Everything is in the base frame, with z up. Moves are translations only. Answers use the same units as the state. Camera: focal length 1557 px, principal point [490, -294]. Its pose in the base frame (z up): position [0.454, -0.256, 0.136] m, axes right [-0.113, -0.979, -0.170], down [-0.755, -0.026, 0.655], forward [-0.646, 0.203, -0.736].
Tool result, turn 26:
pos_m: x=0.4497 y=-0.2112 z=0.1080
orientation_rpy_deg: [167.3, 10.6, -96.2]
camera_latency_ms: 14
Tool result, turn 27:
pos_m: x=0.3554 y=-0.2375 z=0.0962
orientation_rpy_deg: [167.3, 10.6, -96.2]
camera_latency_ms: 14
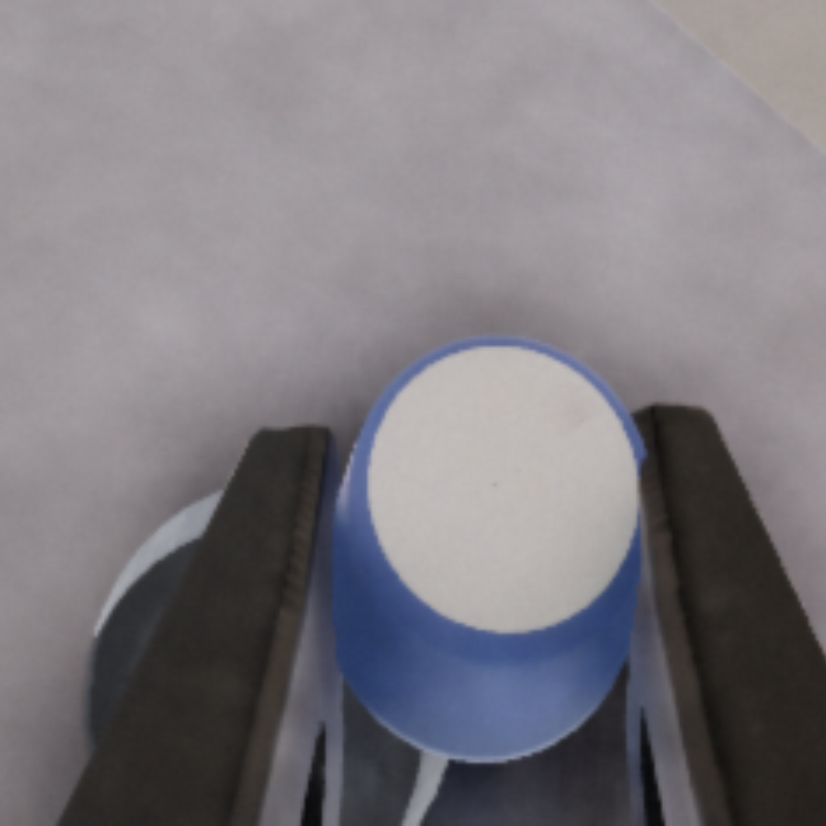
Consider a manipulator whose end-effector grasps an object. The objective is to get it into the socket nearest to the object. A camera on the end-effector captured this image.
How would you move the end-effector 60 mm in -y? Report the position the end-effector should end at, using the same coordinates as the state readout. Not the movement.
x=0.3554 y=-0.2975 z=0.0962

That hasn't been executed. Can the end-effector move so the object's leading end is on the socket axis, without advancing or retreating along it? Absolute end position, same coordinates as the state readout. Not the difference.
x=0.3591 y=-0.2285 z=0.1021
